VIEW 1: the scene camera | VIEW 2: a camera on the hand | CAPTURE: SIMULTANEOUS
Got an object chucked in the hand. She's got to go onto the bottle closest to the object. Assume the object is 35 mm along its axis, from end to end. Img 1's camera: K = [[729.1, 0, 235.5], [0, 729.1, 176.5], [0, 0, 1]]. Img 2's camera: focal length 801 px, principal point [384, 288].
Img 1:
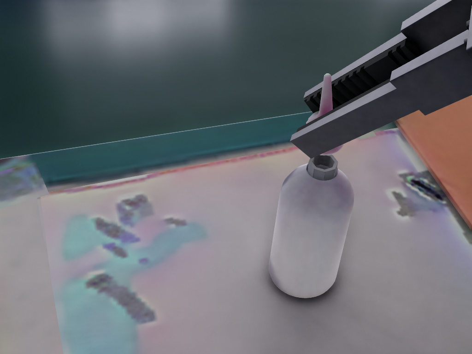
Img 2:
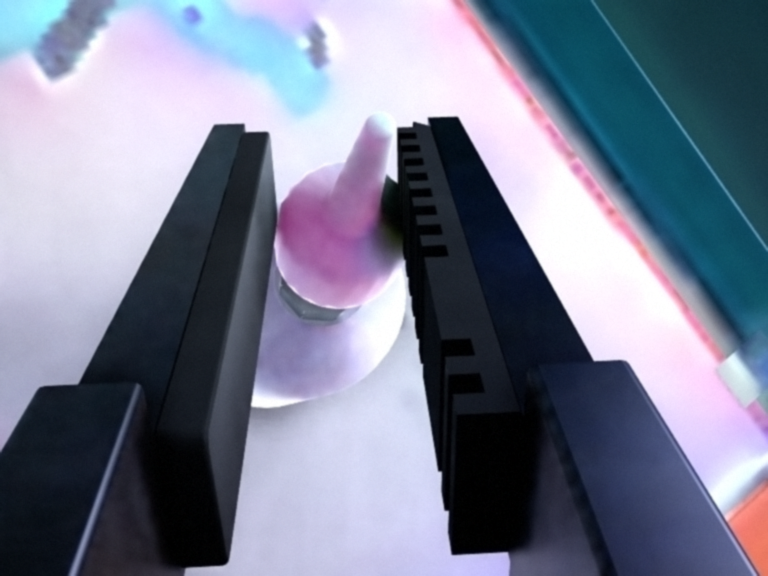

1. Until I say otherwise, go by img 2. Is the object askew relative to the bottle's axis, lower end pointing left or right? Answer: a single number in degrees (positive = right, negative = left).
1

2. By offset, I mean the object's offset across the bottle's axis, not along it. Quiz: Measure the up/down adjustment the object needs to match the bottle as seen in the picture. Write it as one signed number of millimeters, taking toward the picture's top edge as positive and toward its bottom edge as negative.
-1 mm

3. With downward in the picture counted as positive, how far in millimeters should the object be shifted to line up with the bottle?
+1 mm

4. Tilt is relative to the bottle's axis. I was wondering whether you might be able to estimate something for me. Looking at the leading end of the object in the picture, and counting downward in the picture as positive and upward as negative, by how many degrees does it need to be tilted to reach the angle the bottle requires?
-5°

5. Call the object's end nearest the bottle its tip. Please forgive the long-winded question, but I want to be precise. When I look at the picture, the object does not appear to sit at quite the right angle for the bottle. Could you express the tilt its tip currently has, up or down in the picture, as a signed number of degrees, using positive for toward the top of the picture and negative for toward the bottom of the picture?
-5°
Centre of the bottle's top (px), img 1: [323, 161]
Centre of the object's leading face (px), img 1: [324, 142]
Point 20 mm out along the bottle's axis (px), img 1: [329, 126]
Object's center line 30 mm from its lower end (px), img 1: [326, 85]
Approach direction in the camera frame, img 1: [-0.04, 0.72, 0.69]
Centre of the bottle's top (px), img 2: [324, 272]
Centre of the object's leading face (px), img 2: [337, 249]
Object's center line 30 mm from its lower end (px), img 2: [368, 146]
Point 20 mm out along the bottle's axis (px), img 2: [341, 236]
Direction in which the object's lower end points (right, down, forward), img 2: [-0.15, 0.28, 0.95]
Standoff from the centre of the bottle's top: 10 mm
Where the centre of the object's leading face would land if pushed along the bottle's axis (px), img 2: [328, 266]
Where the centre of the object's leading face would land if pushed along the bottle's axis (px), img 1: [321, 160]
